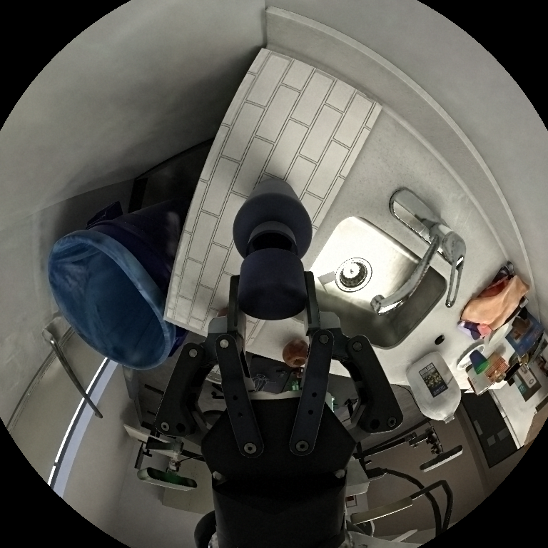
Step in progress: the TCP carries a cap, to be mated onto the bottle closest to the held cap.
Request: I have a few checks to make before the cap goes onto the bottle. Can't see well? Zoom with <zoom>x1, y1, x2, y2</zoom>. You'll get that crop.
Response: <zoom>210, 190, 350, 330</zoom>
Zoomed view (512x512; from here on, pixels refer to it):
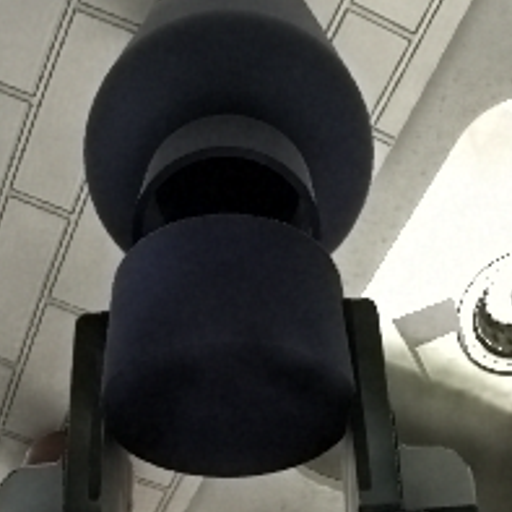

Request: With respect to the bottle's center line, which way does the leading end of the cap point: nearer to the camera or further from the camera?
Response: Nearer

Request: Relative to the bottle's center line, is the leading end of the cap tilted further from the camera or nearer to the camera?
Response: Nearer

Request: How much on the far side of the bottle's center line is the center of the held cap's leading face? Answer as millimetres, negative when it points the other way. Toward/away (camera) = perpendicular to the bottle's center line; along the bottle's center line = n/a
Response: 6.9

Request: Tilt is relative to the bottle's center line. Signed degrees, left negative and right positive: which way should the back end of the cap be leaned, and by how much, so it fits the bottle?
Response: -1.7°
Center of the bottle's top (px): [226, 236]
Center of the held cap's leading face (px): [227, 294]
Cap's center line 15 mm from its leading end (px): [228, 360]
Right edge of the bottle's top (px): [321, 239]
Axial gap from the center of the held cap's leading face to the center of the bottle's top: 10.1 mm
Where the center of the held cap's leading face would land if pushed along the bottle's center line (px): [227, 269]
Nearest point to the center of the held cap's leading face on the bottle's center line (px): [225, 260]
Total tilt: 20.4°
